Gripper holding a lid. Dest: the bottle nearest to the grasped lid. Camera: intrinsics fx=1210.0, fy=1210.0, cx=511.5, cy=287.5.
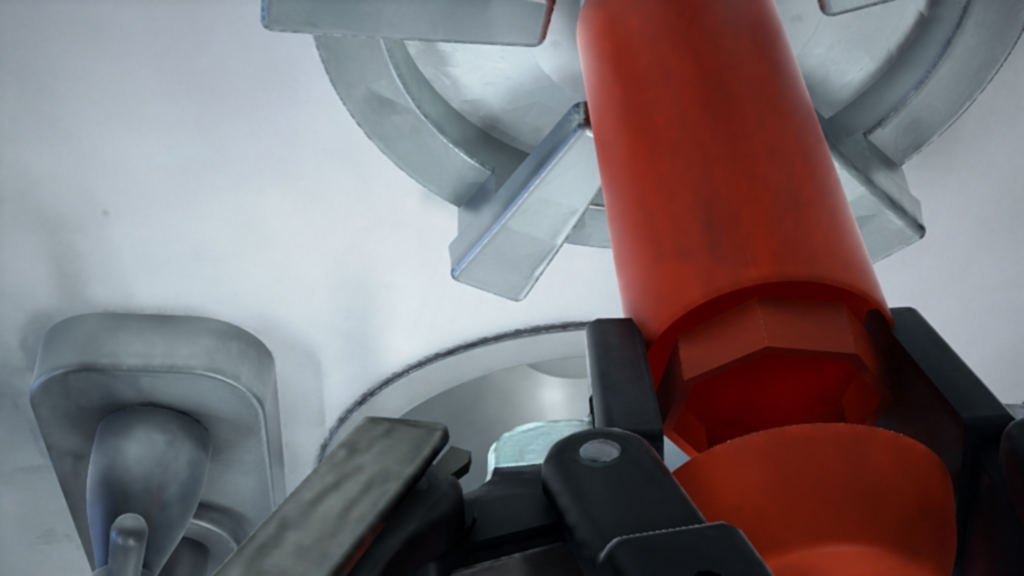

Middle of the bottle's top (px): (776, 415)
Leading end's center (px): (794, 509)
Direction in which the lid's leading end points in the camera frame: [-0.01, -0.75, 0.66]
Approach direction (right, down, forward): [-0.02, -0.76, 0.65]
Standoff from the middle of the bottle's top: 16.6 mm
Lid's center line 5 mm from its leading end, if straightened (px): (801, 547)
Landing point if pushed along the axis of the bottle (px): (771, 392)
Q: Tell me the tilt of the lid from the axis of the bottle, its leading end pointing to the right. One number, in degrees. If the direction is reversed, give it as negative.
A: 0
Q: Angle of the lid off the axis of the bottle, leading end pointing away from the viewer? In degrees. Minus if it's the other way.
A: +1
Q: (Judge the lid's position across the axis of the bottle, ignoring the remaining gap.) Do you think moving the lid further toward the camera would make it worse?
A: Yes
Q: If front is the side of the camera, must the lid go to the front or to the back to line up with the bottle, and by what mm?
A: To the back, 5.2 mm.
